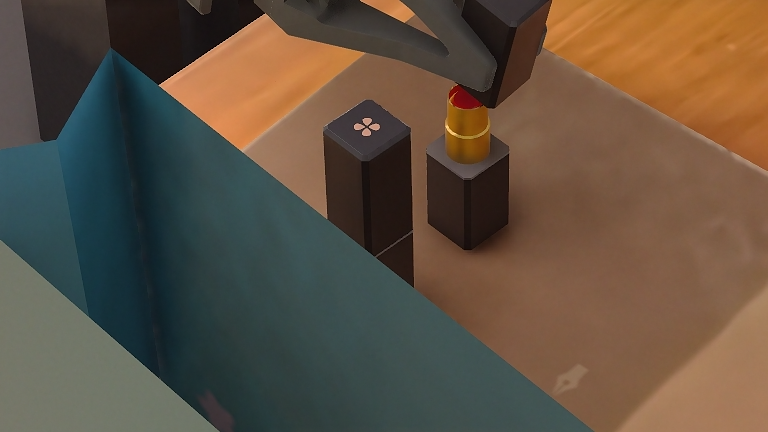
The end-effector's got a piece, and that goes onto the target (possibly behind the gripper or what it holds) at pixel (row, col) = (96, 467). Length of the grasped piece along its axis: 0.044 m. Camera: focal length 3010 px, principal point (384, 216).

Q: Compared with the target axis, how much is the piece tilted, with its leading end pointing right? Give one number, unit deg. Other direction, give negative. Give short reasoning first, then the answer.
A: Leading end at (488, 73)
30 mm back along its center line: (503, 16)
If it were straight, that would be at (488, 3)
The difference has a component of 15.1 px right
At about 3.24 px/mm, that's 15.1 / 3.24 = 4.7 mm
Its rear end leans asin(4.7 / 30) = 9° that way, so its leading end points left
Answer: -9

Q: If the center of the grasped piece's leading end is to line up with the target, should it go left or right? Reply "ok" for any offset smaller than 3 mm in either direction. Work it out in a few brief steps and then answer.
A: Leading end at (488, 73), target at (467, 96)
Gap along the axis ≈ 8.5 mm
Pushed straight on, it lands at (487, 93)
Its miss has a component of 20.2 px right
Scale that way ≈ 3.14 px/mm
Offset = 20.2 / 3.14 = 6.4 mm
Answer: Left

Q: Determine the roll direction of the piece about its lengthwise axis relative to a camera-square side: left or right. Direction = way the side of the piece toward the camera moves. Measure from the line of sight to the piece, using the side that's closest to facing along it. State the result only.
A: Left

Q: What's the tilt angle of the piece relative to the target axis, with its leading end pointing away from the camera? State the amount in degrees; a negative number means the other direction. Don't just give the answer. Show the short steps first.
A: If it were straight, the piece would be seen about 47° from end-on
It's seen about 38° from end-on
Its rear end leans 47 - 38 = 9° closer to the camera, so its leading end points farther from the camera
Answer: 9

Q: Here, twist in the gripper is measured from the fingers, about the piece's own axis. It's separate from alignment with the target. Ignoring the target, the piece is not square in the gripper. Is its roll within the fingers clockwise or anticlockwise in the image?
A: Anticlockwise

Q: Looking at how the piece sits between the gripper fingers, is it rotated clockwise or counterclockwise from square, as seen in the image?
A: Counterclockwise

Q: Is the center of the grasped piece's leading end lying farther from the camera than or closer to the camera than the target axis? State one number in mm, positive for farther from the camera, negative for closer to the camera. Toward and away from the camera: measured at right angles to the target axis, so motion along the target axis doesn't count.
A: 1.3

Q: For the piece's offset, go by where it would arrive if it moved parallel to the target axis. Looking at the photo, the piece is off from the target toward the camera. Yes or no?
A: No
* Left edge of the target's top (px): (446, 96)
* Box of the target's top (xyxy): [446, 81, 488, 110]
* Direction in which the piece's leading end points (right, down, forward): [-0.13, 0.55, 0.82]
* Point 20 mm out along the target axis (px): (467, 49)
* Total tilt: 14°
